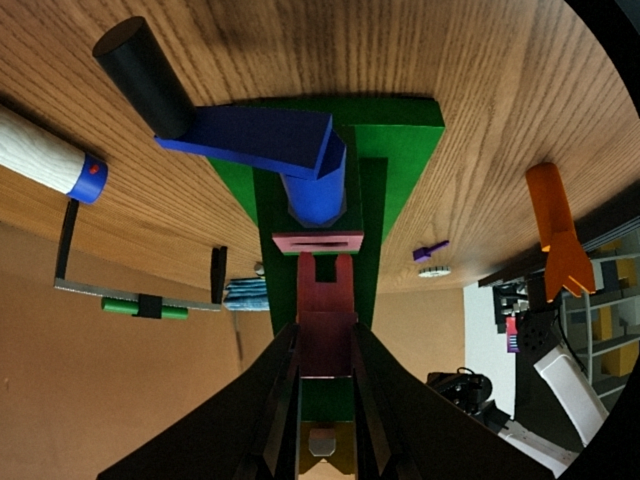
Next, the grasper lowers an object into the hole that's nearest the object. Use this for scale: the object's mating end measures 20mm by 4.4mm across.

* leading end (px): (324, 253)
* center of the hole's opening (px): (318, 244)
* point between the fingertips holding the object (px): (326, 336)
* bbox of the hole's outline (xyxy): [290, 242, 346, 247]
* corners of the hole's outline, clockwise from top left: (290, 243), (346, 242), (346, 246), (292, 247)
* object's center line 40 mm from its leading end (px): (325, 361)
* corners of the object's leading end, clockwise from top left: (299, 250), (351, 252), (348, 255), (298, 253)
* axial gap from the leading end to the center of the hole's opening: 3.2 mm
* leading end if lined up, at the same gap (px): (319, 253)
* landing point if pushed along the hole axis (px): (324, 245)
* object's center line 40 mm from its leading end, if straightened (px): (326, 361)

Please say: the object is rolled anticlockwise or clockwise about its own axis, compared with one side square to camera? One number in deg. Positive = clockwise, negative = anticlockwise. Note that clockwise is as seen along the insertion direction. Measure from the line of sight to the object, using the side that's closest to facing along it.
+8

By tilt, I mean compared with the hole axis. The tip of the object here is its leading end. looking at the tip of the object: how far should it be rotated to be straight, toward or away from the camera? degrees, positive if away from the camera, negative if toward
-5°

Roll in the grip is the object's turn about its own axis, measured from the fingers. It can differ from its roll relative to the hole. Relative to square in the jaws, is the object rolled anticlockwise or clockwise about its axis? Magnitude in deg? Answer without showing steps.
clockwise, 8°

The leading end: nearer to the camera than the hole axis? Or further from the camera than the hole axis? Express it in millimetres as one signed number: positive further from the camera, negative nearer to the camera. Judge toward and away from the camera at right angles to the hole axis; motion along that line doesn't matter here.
+0.3

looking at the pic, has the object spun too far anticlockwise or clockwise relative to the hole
clockwise
